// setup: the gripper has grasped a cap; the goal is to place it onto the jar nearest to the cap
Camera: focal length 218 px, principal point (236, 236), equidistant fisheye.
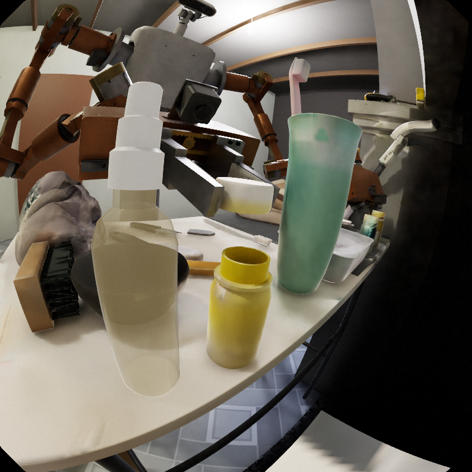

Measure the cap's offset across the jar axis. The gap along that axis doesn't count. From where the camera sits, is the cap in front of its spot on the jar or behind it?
behind
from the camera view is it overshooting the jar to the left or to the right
to the left
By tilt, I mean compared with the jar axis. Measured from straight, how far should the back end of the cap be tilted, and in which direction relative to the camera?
2°, away from the camera
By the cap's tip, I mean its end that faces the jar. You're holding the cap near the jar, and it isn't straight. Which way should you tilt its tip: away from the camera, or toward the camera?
toward
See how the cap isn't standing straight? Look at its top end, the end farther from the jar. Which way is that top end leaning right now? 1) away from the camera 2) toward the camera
2
